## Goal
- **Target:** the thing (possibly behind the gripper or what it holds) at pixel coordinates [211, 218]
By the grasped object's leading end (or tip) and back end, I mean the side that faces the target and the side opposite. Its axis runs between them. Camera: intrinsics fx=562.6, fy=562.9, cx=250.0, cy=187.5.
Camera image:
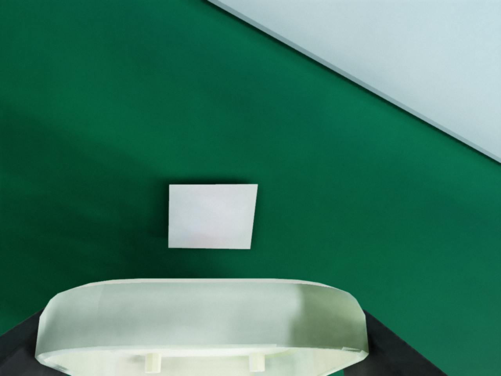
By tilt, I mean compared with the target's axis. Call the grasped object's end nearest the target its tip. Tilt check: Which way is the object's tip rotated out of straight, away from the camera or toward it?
The tip is rotated 29° toward the camera.

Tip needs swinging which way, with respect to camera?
Away from the camera.

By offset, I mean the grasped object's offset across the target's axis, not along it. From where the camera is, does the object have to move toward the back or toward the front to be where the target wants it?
front
